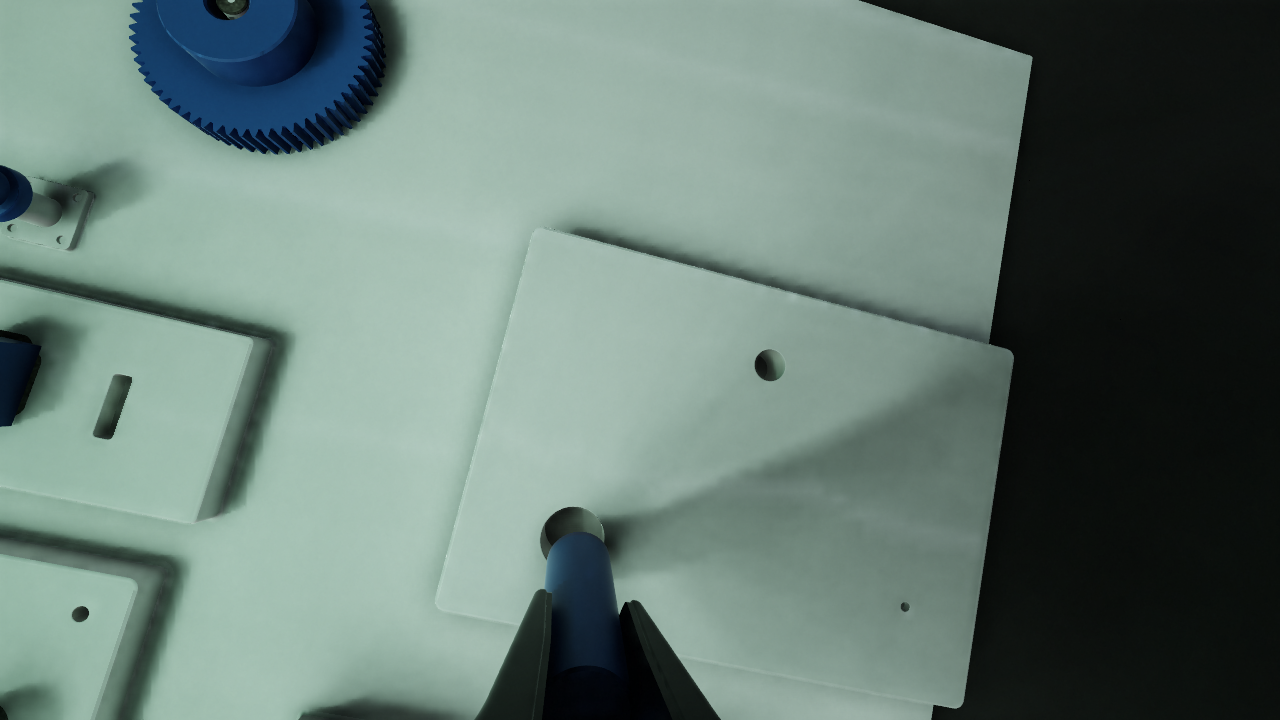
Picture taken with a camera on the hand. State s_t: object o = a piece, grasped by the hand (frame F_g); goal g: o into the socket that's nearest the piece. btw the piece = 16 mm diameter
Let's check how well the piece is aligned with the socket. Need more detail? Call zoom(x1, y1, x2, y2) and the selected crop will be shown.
zoom(450, 440, 730, 720)
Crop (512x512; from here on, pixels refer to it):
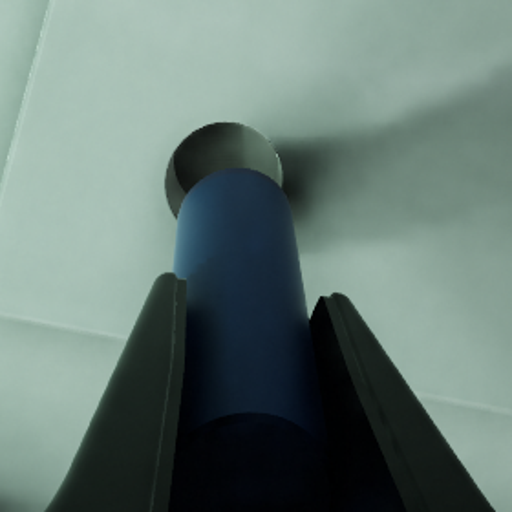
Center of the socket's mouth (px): [224, 181]
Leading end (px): [235, 221]
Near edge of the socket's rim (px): [228, 121]
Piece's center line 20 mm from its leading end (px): [237, 304]
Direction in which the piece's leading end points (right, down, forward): [-0.14, -0.08, 0.99]
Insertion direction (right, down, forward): [-0.11, 0.09, 0.99]
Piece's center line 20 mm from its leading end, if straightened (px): [232, 276]
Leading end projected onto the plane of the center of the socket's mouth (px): [235, 209]
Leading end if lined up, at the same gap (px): [223, 191]
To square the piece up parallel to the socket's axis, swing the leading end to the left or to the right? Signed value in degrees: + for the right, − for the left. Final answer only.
2
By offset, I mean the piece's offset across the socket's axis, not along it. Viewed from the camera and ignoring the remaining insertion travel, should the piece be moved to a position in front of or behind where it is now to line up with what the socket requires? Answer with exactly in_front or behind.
in_front
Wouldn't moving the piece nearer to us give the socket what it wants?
Yes
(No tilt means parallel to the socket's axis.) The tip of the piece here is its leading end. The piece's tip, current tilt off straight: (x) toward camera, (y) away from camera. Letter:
x
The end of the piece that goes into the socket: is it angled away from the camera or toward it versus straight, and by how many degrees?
Toward the camera, 10°
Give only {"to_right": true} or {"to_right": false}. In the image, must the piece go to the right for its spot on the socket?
{"to_right": false}
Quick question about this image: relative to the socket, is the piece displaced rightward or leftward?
It's displaced rightward.
